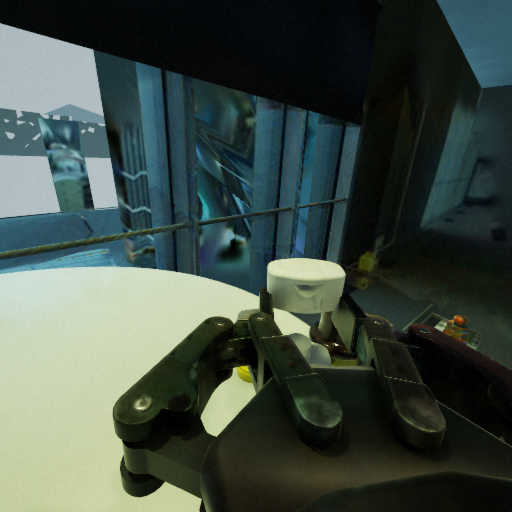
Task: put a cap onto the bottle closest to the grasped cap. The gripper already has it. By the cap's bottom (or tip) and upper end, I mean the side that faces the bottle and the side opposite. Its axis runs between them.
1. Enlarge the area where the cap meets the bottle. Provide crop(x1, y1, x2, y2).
crop(240, 240, 360, 360)
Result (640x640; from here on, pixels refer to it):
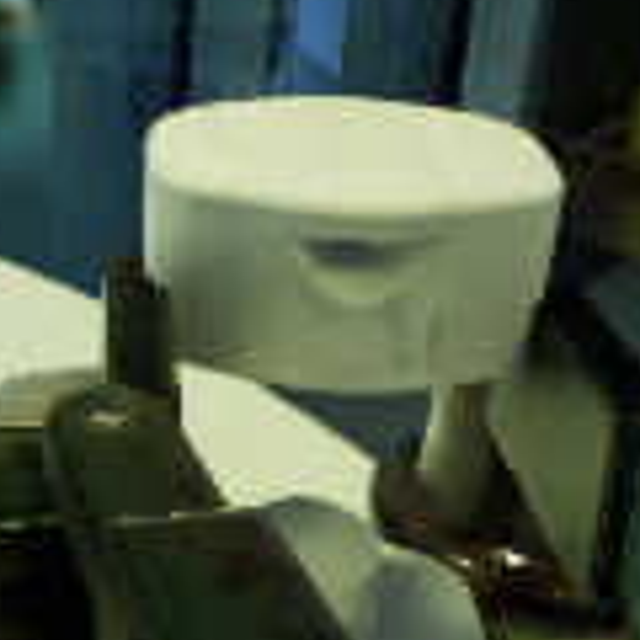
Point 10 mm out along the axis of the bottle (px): [316, 475]
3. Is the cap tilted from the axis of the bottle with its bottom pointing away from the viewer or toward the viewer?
Away
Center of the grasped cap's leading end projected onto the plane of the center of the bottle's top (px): [310, 537]
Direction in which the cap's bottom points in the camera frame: [-0.02, 0.92, 0.38]
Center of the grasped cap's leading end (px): [332, 320]
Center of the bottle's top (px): [310, 540]
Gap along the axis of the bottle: 32.0 mm
